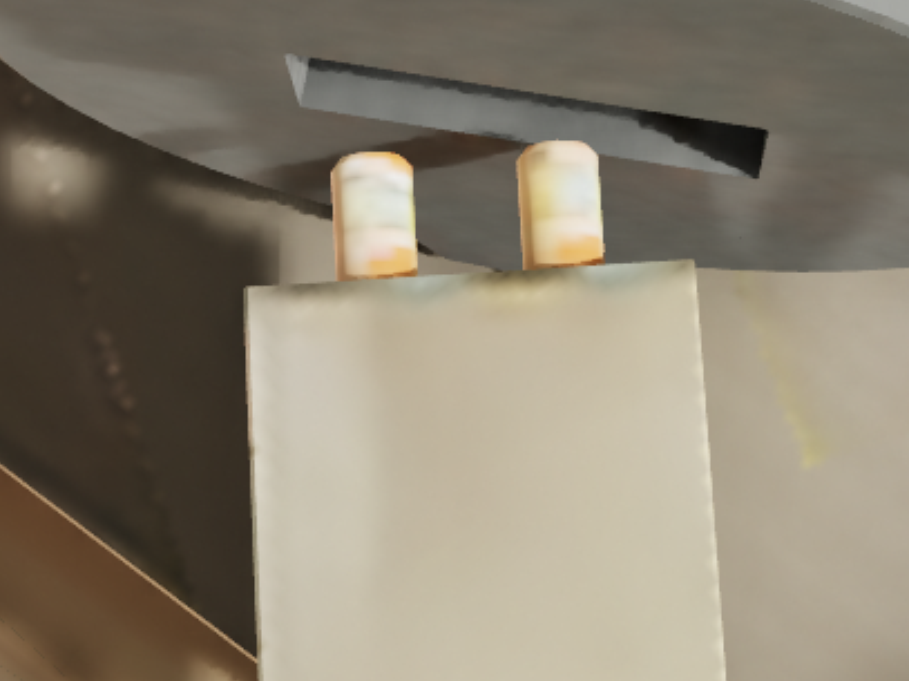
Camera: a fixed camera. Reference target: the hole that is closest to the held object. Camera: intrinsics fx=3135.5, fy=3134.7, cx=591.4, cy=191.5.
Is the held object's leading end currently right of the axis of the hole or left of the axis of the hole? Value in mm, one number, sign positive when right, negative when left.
-5.9
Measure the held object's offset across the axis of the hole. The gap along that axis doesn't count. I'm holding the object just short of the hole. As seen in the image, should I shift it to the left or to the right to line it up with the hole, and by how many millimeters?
To the right, 5.9 mm
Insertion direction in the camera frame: [0.16, -0.96, 0.25]
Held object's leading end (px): x=463, y=154
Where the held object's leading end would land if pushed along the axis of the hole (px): x=471, y=109
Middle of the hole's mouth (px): x=527, y=117
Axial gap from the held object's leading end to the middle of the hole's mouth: 4.9 mm
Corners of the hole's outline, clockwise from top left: x=283, y=53, x=769, y=129, x=758, y=179, x=300, y=106
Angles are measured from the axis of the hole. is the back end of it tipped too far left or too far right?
right
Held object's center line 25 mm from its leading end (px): x=477, y=388
